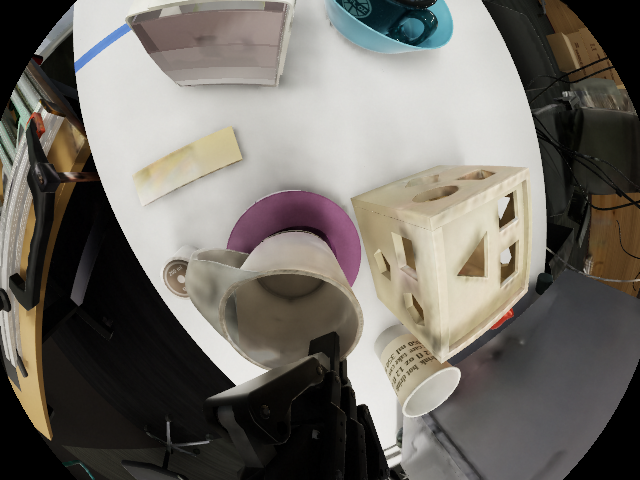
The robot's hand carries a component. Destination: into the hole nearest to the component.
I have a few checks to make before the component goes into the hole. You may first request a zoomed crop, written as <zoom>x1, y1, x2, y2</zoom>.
<zoom>200, 170, 380, 350</zoom>
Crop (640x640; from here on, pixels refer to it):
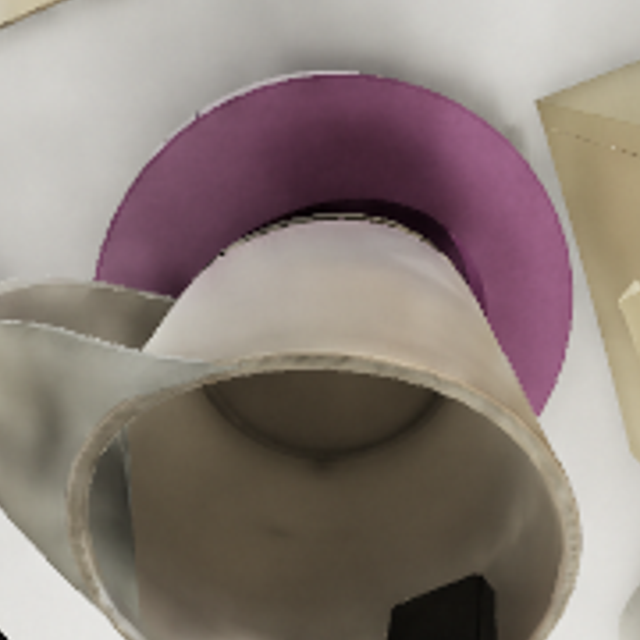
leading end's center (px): (324, 341)

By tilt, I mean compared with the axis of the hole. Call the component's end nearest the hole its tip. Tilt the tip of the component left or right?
Left

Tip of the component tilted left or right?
Right
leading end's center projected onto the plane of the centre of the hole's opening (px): (320, 328)

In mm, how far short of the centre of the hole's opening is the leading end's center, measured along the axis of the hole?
Hard to tell from this far: about 7 to 32 mm. A closer look would help.

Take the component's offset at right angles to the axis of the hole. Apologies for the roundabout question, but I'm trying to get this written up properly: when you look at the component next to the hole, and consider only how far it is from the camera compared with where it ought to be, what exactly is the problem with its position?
It's too close to the camera

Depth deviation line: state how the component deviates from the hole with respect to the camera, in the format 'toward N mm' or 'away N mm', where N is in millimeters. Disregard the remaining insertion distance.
toward 2.0 mm
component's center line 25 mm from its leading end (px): (325, 376)
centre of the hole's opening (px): (341, 327)
